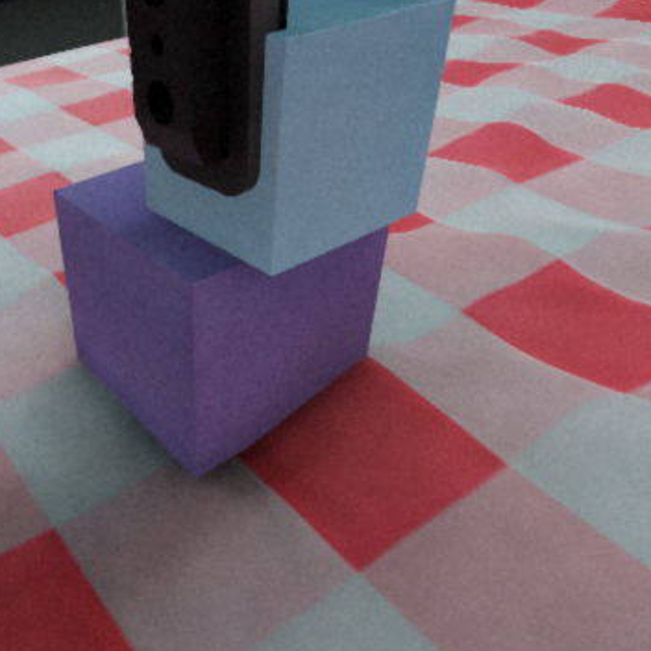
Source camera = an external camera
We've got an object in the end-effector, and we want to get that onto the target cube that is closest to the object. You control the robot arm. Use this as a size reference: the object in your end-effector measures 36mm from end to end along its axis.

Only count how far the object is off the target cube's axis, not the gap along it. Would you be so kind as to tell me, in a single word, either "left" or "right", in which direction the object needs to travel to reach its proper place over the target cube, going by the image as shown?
left

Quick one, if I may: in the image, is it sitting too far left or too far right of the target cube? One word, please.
right

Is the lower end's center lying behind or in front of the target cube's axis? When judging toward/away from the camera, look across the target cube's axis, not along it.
In front

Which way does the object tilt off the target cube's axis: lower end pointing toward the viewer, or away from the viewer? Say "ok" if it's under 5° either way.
ok

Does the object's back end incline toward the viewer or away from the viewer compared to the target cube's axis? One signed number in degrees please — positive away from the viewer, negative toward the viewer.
1

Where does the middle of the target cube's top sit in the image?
x=213, y=191

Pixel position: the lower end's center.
x=275, y=210

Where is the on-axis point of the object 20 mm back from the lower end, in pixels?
x=281, y=103

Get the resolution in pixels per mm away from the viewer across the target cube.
2.0

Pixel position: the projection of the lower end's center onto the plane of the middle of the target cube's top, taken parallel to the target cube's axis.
x=274, y=219

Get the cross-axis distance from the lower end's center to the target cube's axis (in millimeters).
18
